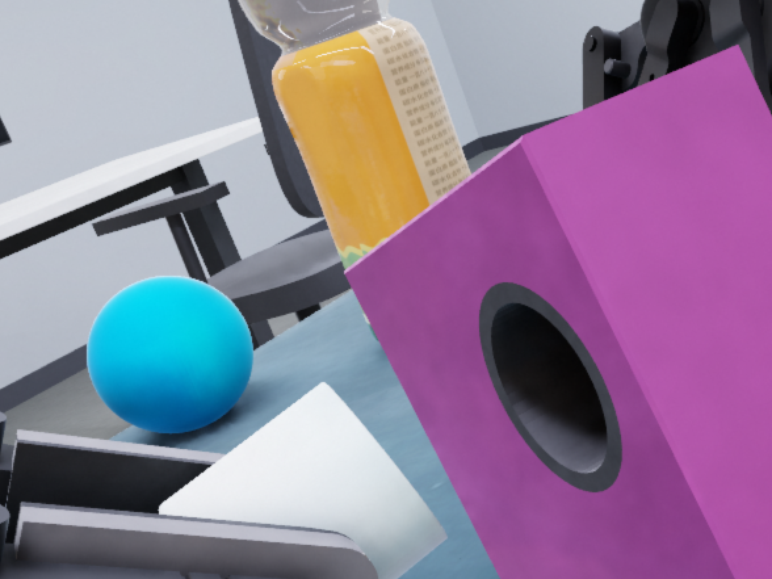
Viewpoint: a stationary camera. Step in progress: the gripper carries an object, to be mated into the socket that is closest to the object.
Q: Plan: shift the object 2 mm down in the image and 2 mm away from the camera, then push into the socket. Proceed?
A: No. Tilt the object's tail end 10° up in the image and 15° toward the camera, pivoting on its leading end. Then make that move, and guide it straight in.
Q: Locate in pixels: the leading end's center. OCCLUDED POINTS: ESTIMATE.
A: [385, 459]
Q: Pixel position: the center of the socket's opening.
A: [546, 389]
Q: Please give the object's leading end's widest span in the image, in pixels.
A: 199
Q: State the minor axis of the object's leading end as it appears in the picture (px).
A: 9
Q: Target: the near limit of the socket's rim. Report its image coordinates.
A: [585, 368]
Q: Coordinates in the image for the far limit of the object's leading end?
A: [379, 458]
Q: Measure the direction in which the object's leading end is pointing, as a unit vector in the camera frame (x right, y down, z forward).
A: [0.76, -0.61, 0.22]
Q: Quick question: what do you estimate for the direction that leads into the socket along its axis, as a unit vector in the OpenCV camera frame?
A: [0.77, -0.43, 0.48]
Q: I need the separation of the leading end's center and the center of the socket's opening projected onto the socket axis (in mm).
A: 25
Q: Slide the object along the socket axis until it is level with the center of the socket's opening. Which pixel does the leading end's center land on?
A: [545, 373]
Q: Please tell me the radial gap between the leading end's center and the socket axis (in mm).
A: 3
